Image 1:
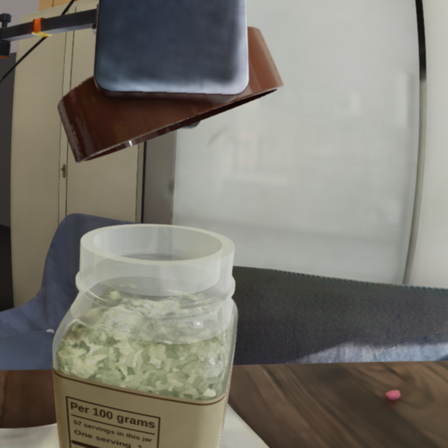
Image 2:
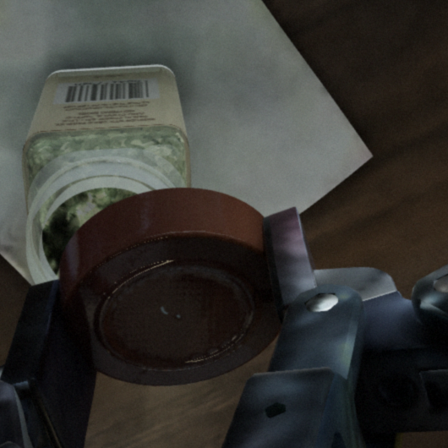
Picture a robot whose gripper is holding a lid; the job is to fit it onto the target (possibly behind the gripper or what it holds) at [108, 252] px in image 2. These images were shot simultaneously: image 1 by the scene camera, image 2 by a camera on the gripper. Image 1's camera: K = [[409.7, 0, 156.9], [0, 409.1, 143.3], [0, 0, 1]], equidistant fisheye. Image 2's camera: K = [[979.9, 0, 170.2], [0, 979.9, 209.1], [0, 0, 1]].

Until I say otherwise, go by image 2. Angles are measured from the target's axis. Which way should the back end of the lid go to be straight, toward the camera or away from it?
Toward the camera, by 22.6°.
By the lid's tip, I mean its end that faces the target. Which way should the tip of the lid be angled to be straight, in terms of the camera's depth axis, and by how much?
Away from the camera, 22.6°
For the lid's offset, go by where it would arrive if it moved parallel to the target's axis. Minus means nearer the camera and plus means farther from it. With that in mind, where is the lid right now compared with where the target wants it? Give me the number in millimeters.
-7.5 mm
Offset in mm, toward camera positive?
7.5 mm
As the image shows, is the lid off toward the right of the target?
Yes
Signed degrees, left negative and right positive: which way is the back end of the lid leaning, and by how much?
+4.6°
